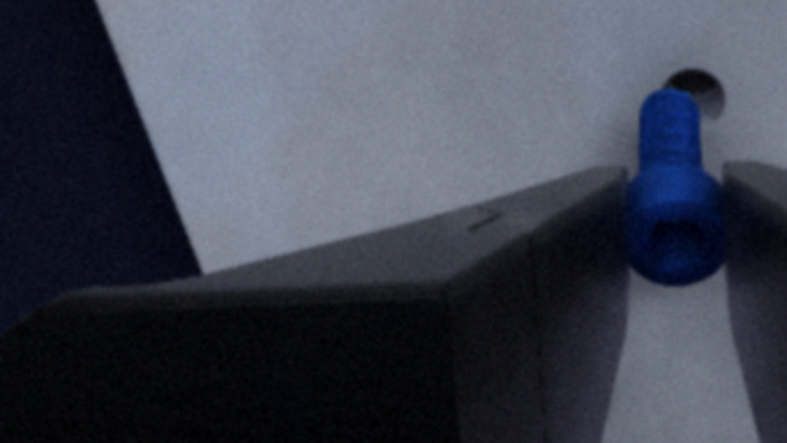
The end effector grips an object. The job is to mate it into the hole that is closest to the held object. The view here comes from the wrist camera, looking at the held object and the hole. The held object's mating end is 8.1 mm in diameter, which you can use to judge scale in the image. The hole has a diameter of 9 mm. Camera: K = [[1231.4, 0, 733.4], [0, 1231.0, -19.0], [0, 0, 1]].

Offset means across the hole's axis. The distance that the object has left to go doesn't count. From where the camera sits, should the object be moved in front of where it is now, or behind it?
behind
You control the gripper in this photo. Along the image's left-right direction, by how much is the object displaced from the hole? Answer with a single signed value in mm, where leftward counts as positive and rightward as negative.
+3 mm
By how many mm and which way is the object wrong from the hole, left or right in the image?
3 mm left
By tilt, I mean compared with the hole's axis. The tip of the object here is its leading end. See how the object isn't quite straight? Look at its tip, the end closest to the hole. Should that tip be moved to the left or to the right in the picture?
Right
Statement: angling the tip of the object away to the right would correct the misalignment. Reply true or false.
true
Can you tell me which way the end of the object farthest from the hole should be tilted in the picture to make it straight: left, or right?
Left
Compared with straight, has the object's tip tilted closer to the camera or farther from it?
Closer to the camera.
